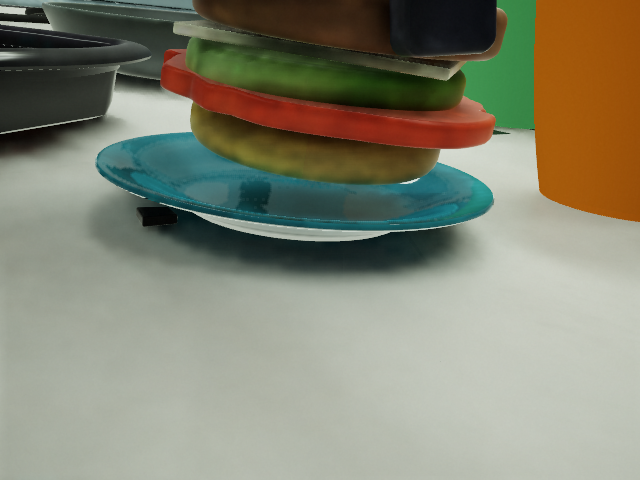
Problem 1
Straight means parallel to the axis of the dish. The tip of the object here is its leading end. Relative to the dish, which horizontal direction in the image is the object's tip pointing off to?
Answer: Left
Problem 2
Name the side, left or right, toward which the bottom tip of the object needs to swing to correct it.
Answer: right
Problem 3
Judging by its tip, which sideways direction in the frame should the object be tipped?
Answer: Right
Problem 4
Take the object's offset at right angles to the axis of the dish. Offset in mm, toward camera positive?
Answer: 2.2 mm
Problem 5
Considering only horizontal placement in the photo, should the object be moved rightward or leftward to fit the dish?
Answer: It should be moved leftward.
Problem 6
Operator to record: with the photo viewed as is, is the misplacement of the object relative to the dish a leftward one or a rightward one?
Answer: Rightward
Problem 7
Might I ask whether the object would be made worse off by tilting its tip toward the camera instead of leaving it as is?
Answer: No
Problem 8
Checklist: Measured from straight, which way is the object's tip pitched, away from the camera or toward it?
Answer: The tip is pitched 3° away from the camera.
